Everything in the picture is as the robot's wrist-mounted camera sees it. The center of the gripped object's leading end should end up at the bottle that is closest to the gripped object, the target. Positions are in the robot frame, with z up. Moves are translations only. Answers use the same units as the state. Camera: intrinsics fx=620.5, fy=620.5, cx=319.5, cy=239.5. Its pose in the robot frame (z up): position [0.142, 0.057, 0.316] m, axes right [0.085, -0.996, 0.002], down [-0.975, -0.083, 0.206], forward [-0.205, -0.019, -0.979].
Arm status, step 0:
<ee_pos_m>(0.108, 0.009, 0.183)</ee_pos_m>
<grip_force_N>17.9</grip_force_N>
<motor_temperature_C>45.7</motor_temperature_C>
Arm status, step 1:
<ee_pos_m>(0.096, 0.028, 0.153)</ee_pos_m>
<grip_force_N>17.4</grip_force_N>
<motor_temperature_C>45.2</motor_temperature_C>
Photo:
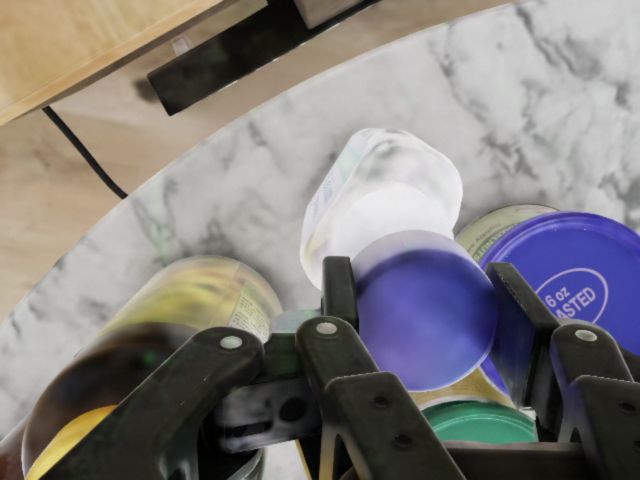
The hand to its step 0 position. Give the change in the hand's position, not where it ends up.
(0.012, -0.019, 0.030)
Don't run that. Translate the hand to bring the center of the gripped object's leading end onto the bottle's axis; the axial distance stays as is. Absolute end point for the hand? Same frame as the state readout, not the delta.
(0.106, 0.032, 0.153)
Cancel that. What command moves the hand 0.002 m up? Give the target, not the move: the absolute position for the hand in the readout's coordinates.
(0.096, 0.028, 0.155)
